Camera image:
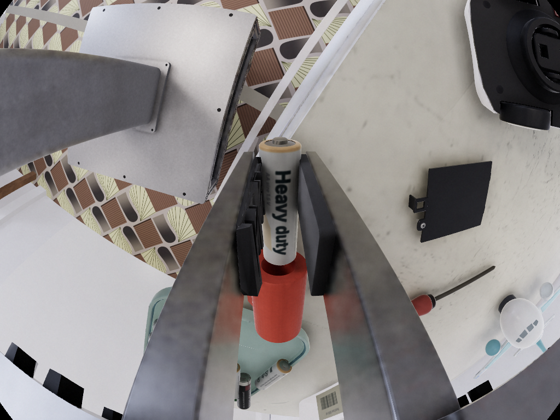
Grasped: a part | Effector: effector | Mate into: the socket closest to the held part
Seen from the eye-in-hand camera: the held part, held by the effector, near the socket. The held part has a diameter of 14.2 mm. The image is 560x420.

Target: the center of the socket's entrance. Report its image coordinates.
(278, 264)

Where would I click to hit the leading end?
(279, 255)

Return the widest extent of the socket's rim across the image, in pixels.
35 px

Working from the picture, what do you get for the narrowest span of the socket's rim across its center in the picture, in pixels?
22 px

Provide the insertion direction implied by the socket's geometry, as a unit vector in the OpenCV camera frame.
[-0.01, 0.90, 0.43]

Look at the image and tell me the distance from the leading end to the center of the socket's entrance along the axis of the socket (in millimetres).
5.1 mm

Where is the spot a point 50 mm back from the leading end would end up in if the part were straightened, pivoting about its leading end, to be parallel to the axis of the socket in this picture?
(281, 137)

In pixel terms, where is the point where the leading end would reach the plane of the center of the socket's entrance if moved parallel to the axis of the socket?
(279, 264)

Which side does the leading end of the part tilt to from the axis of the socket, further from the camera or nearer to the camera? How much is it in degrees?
Further, 5 degrees

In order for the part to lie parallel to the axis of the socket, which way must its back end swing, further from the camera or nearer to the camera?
Further

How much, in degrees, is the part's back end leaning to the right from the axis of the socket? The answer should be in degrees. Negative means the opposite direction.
0

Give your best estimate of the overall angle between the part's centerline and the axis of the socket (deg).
5 degrees
